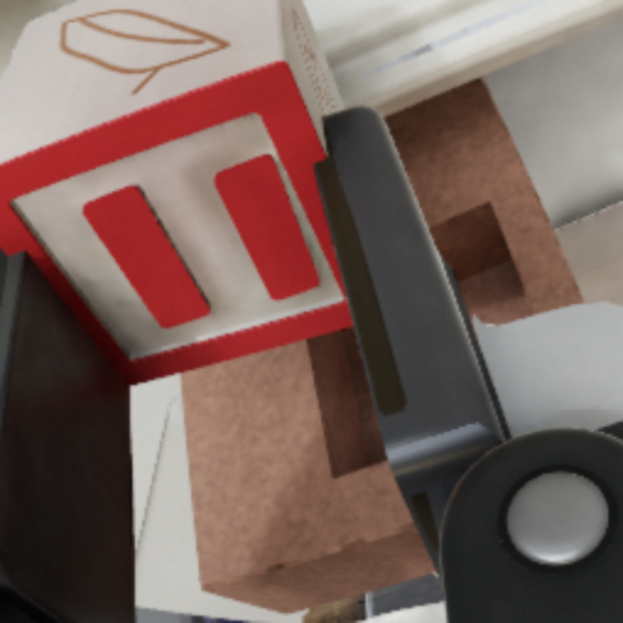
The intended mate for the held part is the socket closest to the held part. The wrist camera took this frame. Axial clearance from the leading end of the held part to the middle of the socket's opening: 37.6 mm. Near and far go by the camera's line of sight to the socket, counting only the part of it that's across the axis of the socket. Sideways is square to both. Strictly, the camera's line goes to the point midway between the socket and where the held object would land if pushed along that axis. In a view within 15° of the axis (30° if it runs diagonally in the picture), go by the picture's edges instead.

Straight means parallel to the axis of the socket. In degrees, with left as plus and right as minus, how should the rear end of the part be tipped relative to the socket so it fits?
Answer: +12.8°
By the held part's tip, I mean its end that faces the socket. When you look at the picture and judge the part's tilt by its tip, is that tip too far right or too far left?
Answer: The tip is too far left.
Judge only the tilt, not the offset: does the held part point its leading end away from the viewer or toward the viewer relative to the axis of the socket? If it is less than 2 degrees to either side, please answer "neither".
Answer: toward
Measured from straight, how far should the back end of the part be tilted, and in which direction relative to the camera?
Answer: 4.9°, toward the camera
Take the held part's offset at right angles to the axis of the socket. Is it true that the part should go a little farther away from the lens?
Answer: Yes
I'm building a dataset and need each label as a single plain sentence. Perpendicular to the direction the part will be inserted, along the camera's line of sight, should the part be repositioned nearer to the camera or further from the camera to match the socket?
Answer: It should be repositioned further from the camera.
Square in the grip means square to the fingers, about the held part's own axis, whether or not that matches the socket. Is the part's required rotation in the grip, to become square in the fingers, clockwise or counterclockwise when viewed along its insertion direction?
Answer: Counterclockwise
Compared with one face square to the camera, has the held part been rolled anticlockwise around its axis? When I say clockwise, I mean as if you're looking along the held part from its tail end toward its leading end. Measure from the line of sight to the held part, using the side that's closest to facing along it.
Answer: no
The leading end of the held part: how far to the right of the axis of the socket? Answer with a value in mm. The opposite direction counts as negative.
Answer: -9.0
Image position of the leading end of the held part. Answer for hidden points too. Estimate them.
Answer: (245, 254)
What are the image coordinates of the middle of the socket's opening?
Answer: (416, 334)
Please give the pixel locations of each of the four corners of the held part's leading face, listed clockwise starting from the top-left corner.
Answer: (138, 208), (356, 137), (391, 316), (116, 390)
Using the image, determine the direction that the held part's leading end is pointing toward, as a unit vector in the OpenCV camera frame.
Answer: [0.33, 0.67, 0.67]
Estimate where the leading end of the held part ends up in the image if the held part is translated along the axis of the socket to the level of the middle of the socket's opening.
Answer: (375, 379)
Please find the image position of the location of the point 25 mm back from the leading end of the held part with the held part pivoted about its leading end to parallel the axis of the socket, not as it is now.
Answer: (107, 120)
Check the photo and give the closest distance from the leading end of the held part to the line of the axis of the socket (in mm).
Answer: 9.0 mm
